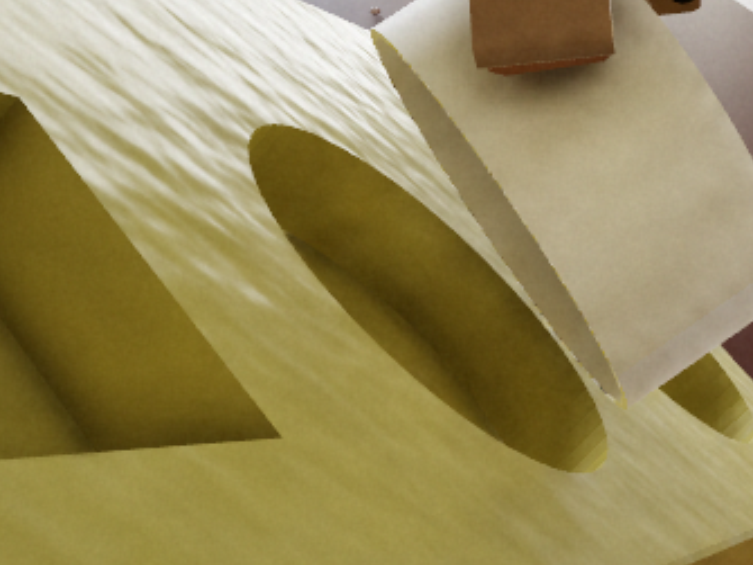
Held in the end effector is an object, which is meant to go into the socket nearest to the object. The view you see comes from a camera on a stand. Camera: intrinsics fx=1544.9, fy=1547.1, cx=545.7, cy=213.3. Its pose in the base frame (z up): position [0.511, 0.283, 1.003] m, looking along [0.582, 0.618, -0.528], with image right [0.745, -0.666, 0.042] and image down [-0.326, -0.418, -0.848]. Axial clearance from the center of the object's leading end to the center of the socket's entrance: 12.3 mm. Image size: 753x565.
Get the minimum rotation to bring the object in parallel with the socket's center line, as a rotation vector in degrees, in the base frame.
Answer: [-3, -20, -5]

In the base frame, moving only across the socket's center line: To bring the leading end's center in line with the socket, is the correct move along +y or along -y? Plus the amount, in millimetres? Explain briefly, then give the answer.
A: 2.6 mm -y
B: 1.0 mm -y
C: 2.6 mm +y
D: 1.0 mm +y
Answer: Move right ≈ 0.6 mm, along [0.32, -0.76, -0.57]
Move farther from the camera ≈ 5.1 mm, along [0.71, 0.59, -0.39]
y: 0.6 × -0.76 + 5.1 × 0.59 = 2.6 mm
So: C

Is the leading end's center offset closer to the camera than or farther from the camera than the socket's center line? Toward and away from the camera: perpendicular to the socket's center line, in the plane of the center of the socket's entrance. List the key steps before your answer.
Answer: Leading end at (496, 221), socket at (435, 291)
Gap along the axis ≈ 12.3 mm
Pushed straight in, it lands at (423, 297)
Its miss has a component of 12.4 px closer to the camera
Scale that way ≈ 2.41 px/mm
Offset = 12.4 / 2.41 = 5.1 mm
So: closer

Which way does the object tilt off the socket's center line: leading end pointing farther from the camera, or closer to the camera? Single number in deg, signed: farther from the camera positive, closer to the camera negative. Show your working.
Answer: If it were straight, the object would be seen about 77° from end-on
It's seen about 95° from end-on
Its rear end leans 95 - 77 = 18° farther from the camera, so its leading end points closer to the camera
So: -18

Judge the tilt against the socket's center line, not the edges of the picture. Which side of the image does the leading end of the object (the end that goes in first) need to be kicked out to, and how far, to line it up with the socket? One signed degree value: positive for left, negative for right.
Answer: -12°

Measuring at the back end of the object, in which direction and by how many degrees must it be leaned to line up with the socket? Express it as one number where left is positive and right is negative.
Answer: +12°

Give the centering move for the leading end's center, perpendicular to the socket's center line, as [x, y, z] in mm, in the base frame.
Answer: [3.8, 2.6, -2.3]

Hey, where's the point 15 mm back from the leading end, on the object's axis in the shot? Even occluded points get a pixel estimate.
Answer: (604, 148)

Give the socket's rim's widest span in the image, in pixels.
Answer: 481

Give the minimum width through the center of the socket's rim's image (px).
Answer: 135

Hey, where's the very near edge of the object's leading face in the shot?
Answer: (520, 219)

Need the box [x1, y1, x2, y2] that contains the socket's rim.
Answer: [248, 124, 606, 472]

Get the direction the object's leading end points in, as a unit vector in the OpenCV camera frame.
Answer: [-0.82, 0.56, -0.11]

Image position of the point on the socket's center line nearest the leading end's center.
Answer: (506, 218)
